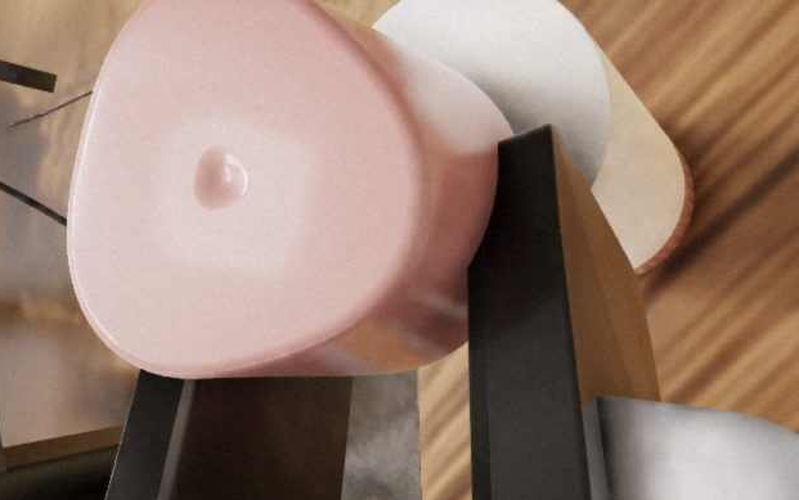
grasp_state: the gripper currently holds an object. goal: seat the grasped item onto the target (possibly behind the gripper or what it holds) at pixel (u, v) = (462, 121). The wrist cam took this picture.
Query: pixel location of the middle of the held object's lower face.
(376, 213)

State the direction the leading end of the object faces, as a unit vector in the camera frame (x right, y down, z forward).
[0.39, 0.05, 0.92]

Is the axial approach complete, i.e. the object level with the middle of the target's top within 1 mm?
no

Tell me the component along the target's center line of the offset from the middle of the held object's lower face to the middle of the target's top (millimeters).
6.7

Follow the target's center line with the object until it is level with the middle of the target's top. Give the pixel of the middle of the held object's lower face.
(404, 218)

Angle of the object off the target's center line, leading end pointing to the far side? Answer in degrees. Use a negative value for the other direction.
-1

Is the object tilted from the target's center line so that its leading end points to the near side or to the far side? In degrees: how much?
1 degree to the near side

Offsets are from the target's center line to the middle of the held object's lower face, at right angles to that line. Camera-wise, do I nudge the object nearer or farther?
nearer

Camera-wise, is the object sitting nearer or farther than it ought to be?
farther
